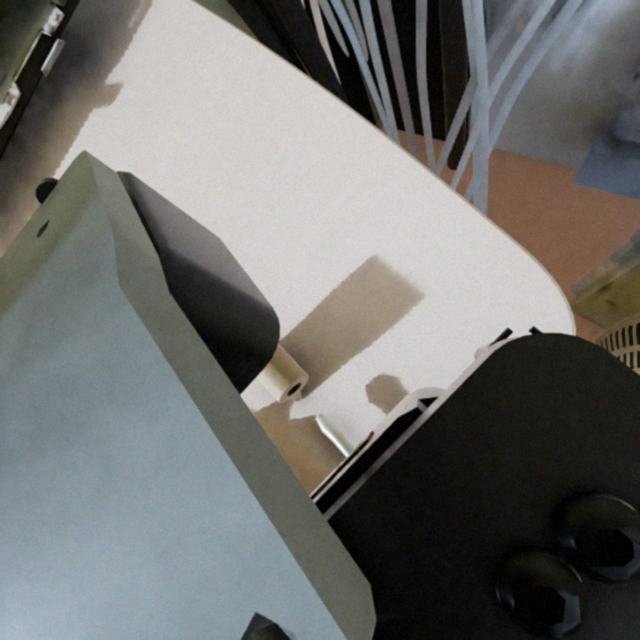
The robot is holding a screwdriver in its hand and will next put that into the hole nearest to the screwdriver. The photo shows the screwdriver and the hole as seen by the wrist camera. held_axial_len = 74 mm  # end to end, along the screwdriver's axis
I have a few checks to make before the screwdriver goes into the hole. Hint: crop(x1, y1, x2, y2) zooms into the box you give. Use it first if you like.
crop(260, 370, 370, 480)
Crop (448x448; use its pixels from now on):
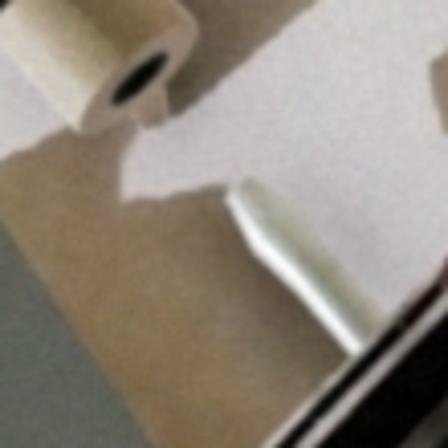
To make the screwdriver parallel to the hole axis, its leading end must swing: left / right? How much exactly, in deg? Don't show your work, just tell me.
Left, 0.6°
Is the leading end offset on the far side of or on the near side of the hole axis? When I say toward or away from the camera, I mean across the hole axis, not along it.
Far side
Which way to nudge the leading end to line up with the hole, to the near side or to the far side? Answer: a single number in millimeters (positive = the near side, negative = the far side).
7.2
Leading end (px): (238, 188)
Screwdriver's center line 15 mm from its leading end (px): (354, 318)
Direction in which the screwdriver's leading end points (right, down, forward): [-0.66, -0.65, 0.36]
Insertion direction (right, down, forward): [-0.67, -0.65, 0.36]
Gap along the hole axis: 11.6 mm
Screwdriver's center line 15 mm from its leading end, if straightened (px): (355, 317)
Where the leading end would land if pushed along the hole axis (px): (154, 94)
